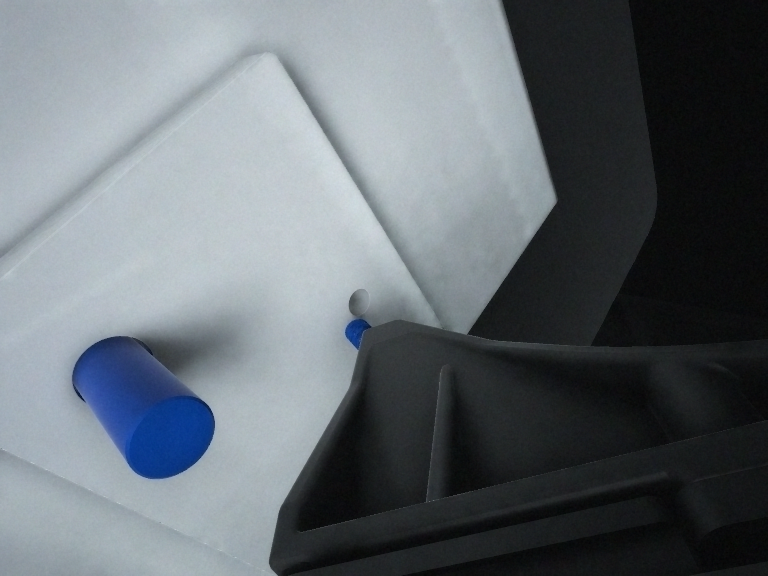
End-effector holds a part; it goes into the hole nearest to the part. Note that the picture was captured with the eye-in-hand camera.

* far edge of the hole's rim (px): (368, 306)
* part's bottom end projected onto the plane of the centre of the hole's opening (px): (347, 325)
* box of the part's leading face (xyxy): [344, 318, 367, 340]
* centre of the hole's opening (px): (359, 302)

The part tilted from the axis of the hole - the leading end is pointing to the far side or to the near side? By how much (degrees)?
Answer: 11 deg to the far side

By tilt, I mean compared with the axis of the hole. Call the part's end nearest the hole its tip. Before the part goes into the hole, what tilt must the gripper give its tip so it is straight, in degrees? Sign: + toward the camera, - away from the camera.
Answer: +11°

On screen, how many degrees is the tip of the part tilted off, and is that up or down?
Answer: 13°, up

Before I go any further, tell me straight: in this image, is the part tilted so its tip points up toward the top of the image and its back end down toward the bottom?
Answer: Yes
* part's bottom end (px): (356, 329)
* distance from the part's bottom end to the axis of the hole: 9 mm
